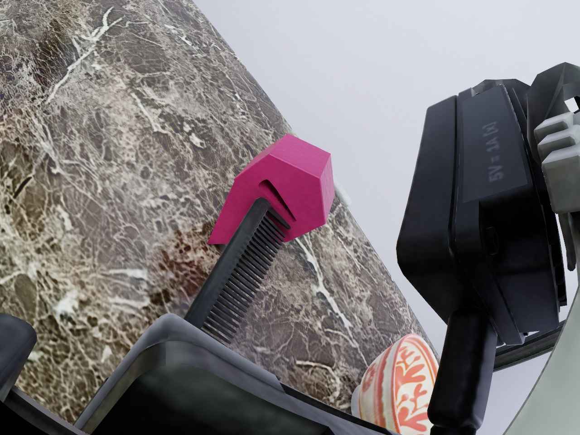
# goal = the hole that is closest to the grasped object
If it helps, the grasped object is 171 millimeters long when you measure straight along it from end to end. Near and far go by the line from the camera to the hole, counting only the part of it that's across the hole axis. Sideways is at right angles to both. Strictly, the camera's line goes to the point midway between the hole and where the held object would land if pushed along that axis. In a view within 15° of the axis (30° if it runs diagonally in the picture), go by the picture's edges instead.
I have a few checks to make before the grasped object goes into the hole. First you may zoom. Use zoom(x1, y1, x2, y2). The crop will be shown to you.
zoom(160, 150, 380, 370)
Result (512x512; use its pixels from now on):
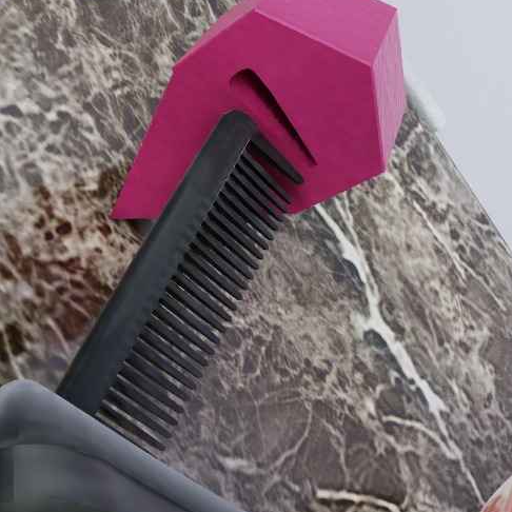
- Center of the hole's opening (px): (276, 120)
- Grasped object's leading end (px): (268, 143)
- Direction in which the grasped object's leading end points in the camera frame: [0.35, -0.71, 0.62]
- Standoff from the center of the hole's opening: 6.9 mm
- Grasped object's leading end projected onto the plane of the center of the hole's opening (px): (278, 128)
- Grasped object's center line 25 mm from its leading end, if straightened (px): (229, 212)

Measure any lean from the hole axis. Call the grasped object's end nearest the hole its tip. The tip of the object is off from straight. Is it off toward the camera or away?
toward

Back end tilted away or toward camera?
away

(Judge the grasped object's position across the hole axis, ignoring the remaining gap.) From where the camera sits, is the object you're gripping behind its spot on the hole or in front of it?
Behind
